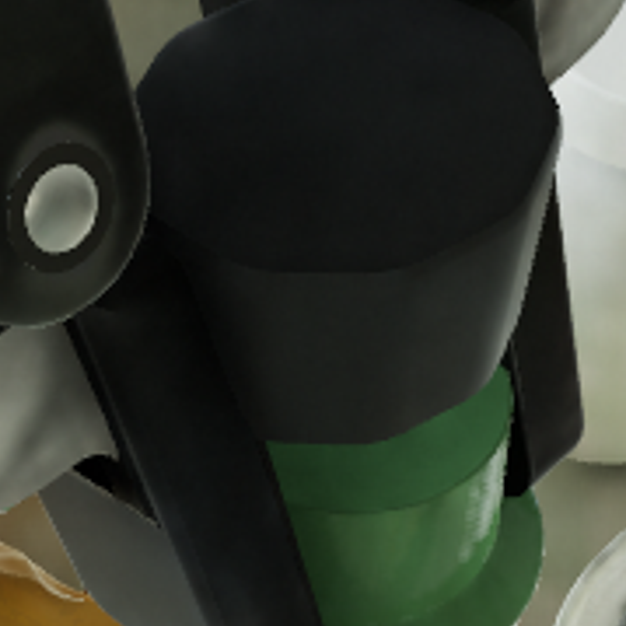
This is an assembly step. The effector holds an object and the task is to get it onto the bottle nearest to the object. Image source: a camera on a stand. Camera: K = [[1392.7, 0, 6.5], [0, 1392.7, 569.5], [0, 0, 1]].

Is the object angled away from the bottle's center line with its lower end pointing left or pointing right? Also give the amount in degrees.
1 degree left

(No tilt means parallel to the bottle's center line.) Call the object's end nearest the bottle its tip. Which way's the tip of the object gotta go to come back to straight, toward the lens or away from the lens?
Toward

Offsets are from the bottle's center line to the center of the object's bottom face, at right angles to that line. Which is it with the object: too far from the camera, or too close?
Too close to the camera, 0.8 mm.

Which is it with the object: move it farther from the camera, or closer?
Move it farther from the camera, 0.8 mm.

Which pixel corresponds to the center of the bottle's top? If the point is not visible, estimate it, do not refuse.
(353, 392)

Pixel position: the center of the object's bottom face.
(322, 300)

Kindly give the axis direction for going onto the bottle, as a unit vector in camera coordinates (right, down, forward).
[0.17, 0.56, 0.81]

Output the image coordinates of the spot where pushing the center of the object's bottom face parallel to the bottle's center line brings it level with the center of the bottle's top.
(320, 400)

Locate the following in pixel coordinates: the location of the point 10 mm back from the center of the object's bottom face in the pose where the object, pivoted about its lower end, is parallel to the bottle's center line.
(325, 170)
